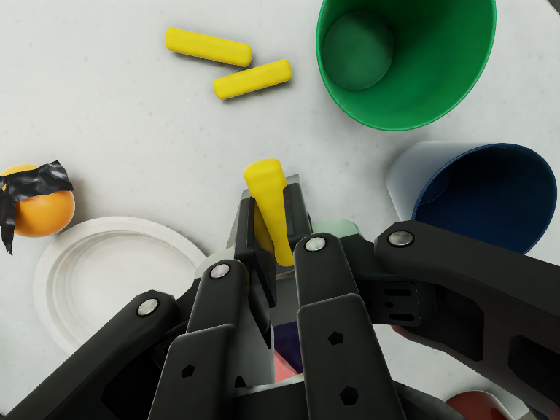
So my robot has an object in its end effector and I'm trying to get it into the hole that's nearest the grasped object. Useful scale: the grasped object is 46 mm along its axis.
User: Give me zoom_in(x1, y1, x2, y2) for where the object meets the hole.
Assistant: zoom_in(230, 140, 380, 290)
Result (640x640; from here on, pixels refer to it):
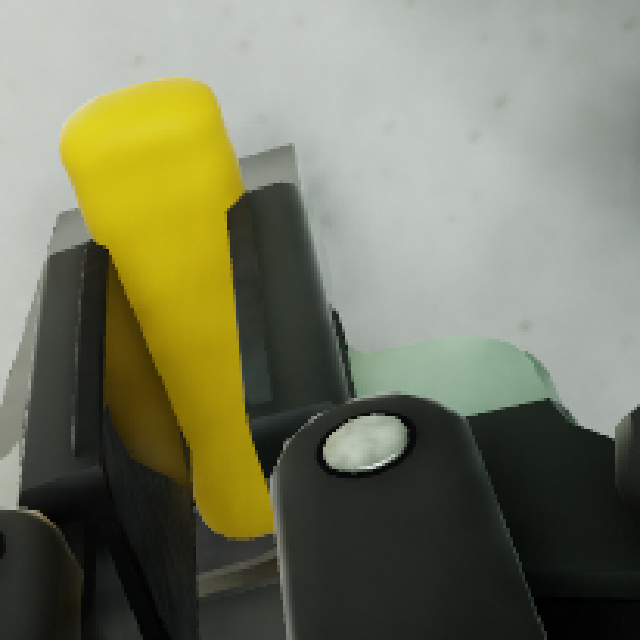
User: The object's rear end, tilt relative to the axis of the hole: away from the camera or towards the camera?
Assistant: towards
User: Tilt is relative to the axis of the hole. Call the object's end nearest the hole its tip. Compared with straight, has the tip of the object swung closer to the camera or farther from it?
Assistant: farther
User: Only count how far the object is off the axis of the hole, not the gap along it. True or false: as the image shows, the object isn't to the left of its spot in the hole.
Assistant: True
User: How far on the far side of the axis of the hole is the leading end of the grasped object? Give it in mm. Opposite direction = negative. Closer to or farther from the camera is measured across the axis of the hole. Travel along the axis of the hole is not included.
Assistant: -3.4
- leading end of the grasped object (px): [276, 514]
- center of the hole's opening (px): [214, 537]
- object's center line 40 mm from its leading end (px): [150, 154]
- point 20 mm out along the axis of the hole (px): [151, 363]
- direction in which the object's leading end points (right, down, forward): [0.28, 0.82, 0.50]
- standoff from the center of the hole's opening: 2.0 mm
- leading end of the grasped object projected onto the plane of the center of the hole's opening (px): [282, 532]
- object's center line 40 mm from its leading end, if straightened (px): [145, 133]
